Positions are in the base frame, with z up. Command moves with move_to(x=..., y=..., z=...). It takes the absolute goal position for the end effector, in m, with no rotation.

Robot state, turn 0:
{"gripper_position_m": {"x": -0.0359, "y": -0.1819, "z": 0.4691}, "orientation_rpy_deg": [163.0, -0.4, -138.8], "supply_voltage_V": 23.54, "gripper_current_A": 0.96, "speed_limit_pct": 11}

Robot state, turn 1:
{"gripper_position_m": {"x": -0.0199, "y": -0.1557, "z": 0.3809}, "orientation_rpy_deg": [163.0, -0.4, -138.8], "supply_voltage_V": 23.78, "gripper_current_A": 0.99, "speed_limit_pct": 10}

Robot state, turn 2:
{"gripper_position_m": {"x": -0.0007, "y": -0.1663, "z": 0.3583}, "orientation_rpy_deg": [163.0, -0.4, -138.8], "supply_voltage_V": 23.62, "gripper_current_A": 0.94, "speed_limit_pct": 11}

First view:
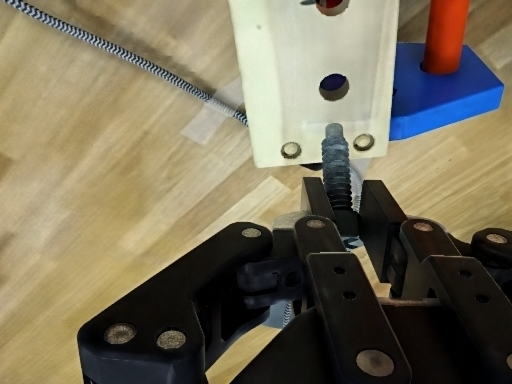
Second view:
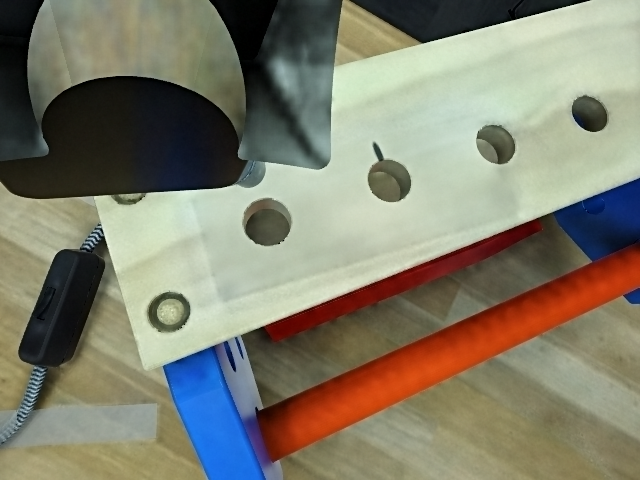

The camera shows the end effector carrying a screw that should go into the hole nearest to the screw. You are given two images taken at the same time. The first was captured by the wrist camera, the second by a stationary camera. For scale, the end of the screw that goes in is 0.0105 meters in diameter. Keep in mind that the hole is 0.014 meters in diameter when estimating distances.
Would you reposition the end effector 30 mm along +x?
move_to(x=0.0293, y=-0.1663, z=0.3583)
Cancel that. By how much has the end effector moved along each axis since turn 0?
{"x": 0.0352, "y": 0.0156, "z": -0.1108}
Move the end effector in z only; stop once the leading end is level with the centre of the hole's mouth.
move_to(x=-0.0007, y=-0.1663, z=0.3282)
